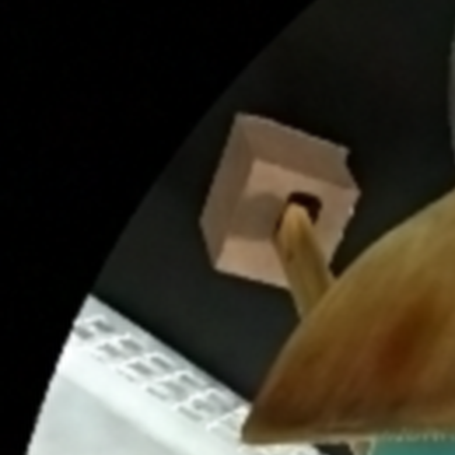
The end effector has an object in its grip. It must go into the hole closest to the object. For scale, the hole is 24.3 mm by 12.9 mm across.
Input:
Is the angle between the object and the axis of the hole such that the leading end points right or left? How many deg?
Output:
1° right

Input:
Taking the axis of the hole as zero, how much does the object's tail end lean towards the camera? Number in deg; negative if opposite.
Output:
-1

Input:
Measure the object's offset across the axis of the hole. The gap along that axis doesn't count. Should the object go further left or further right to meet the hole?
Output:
right

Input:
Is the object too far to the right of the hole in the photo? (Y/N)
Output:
N

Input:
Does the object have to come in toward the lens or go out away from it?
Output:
out

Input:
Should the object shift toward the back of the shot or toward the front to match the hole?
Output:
Toward the back
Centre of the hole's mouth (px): (296, 222)
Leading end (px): (288, 225)
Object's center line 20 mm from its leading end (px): (300, 256)
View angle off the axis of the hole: 31°
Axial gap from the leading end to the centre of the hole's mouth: 4.2 mm
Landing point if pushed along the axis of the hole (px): (286, 219)
